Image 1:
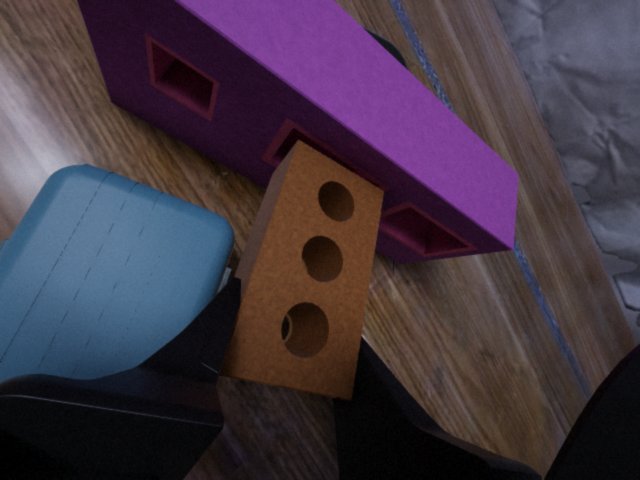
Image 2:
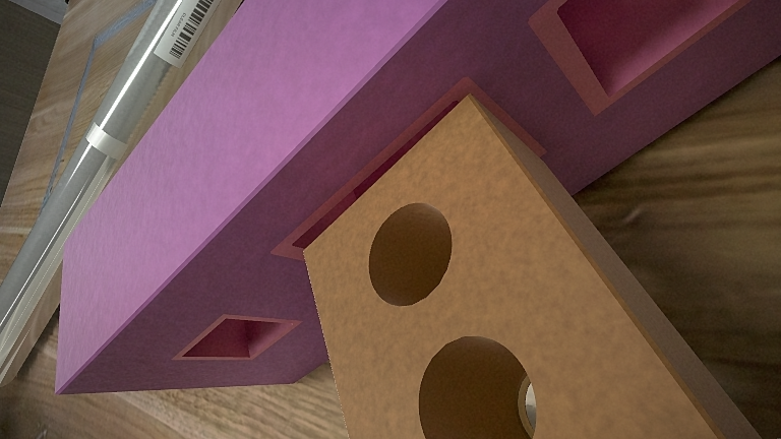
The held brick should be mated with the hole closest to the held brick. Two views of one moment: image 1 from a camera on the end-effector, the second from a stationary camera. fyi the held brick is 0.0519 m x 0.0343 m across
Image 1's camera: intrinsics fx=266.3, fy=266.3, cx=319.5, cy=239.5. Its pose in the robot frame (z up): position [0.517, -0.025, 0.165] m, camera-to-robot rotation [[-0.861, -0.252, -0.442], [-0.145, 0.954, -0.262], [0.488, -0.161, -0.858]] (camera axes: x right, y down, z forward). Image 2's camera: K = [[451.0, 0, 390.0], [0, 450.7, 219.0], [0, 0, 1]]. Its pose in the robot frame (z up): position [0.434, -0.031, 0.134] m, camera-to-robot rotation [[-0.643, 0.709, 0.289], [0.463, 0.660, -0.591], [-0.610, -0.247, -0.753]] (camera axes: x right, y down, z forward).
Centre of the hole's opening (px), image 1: (322, 172)
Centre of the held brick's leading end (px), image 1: (327, 182)
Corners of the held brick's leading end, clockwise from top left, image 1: (298, 138), (384, 190), (347, 212), (272, 173)
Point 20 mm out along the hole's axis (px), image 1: (310, 203)
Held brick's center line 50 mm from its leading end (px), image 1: (304, 267)
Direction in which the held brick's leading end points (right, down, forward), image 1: [0.22, -0.89, 0.40]
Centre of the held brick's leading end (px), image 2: (424, 205)
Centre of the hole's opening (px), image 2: (411, 201)
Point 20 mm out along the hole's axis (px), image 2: (441, 268)
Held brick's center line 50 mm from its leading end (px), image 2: (527, 412)
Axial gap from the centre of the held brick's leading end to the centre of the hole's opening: 5 mm
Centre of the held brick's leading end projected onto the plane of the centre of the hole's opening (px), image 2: (417, 190)
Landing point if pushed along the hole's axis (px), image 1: (329, 175)
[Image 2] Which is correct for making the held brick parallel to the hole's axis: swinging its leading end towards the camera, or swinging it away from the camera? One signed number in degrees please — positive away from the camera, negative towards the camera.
-6
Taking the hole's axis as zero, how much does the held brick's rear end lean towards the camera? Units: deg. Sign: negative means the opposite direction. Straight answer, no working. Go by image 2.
6
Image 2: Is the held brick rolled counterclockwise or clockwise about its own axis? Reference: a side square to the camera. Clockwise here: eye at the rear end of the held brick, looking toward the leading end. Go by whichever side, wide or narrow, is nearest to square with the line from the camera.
Counterclockwise
